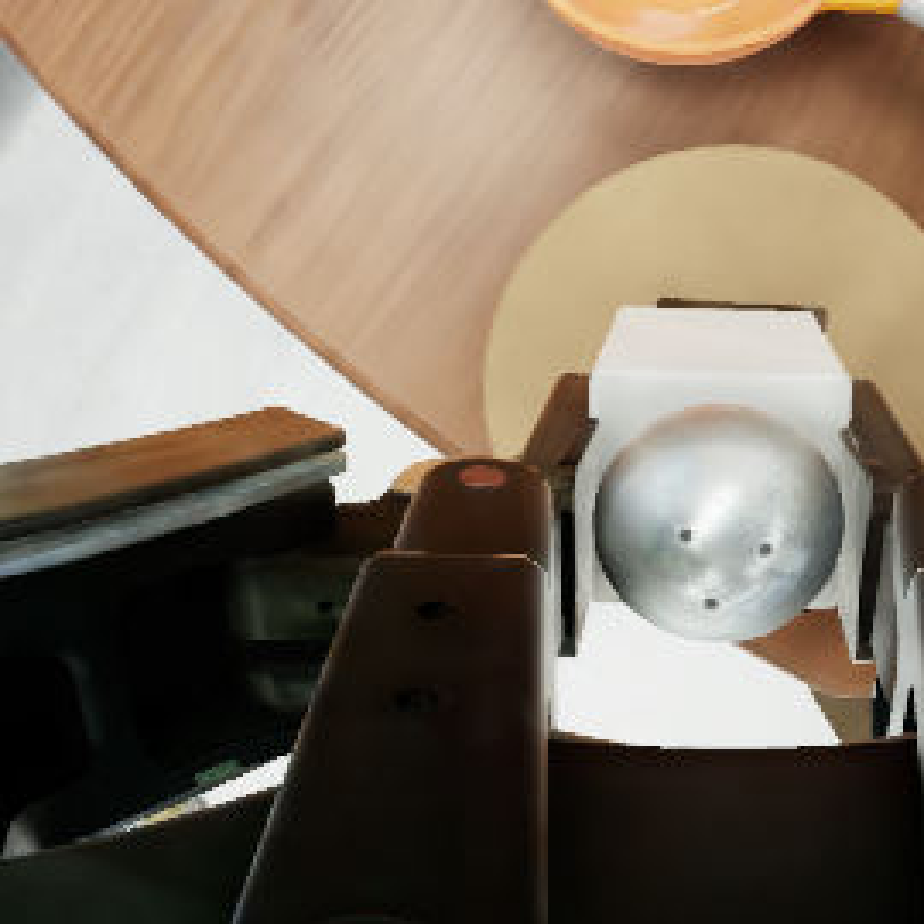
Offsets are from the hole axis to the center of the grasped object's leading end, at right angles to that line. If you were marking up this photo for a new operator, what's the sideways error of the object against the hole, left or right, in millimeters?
Left, 4.8 mm
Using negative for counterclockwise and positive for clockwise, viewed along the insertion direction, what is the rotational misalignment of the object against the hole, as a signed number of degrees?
-2°
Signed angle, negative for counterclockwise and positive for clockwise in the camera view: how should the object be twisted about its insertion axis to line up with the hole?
2°
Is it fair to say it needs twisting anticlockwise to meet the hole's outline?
No
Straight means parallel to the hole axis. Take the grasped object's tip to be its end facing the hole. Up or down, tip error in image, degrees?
Up 5°
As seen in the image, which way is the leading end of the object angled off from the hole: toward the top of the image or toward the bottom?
top
